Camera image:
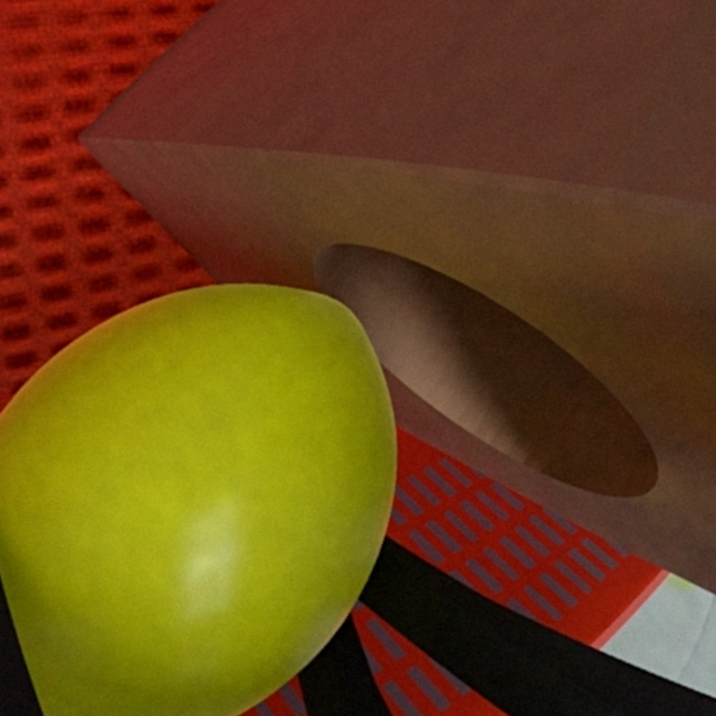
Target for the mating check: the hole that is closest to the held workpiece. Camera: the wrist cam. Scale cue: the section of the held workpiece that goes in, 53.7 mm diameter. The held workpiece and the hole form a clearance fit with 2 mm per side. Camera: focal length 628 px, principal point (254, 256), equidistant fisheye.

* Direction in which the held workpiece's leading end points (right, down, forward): [0.63, -0.75, 0.20]
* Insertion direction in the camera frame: [0.63, -0.74, 0.22]
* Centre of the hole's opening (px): (475, 384)
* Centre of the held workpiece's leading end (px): (344, 306)
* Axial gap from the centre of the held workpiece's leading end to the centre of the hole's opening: 2 mm
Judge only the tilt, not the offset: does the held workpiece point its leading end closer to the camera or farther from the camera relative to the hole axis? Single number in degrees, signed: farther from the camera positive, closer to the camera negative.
-1.5
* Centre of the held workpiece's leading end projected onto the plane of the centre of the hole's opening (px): (353, 295)
